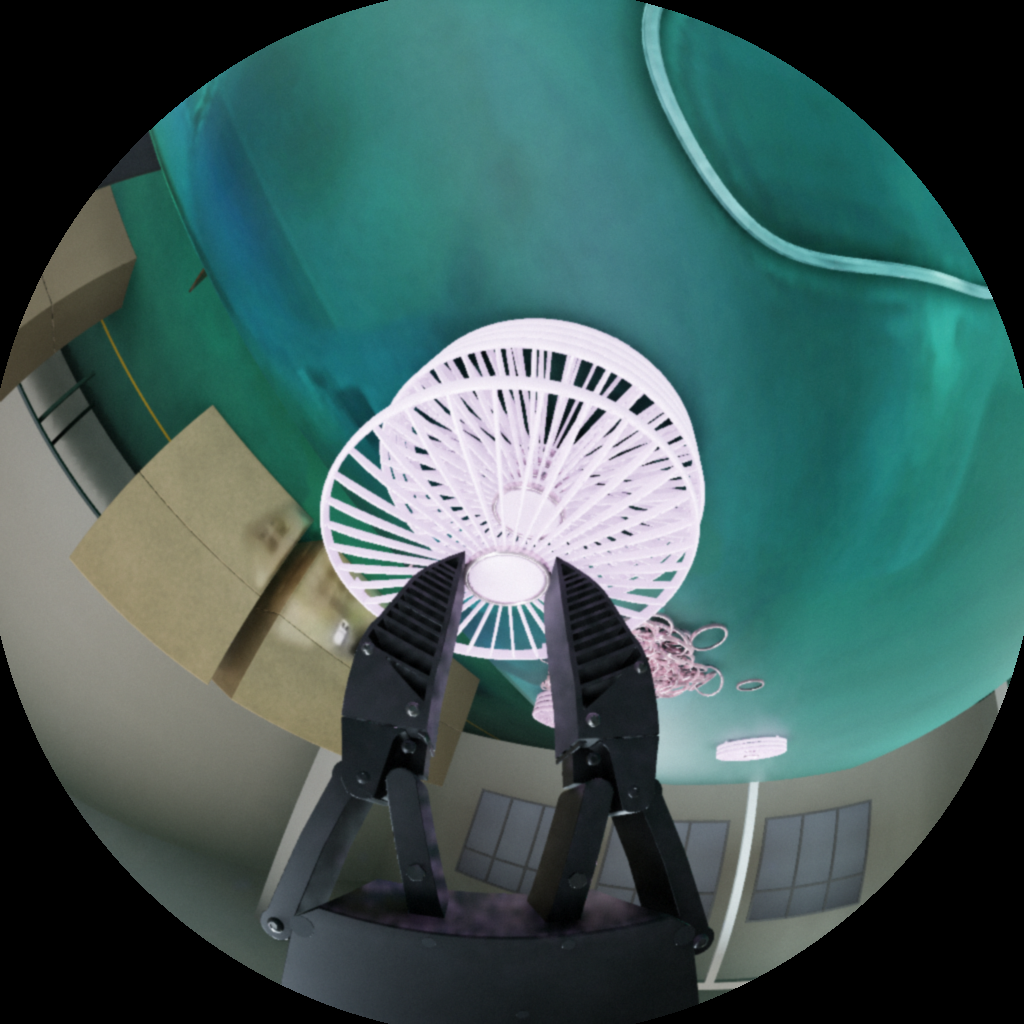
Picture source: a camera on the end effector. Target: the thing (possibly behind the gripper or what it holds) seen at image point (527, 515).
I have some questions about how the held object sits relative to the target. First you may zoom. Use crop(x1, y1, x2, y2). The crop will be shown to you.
crop(240, 300, 740, 800)
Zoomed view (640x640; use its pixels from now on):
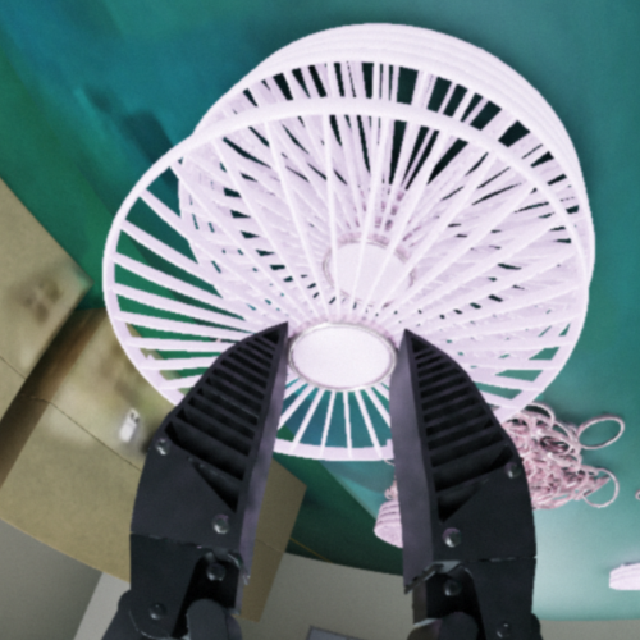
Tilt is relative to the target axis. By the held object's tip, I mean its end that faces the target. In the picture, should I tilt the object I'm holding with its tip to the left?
No
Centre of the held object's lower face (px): (343, 328)
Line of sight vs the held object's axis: 48°
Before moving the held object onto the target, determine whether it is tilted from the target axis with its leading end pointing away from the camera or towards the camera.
Away
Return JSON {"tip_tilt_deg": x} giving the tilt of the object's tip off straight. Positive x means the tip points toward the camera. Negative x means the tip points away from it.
{"tip_tilt_deg": -8}
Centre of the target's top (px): (367, 276)
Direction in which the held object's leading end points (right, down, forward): [0.03, -0.65, 0.76]
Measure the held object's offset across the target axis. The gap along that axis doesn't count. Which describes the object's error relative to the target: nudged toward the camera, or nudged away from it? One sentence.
It's nudged away from the camera.
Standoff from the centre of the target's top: 21 mm
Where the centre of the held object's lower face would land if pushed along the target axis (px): (360, 278)
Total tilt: 15°
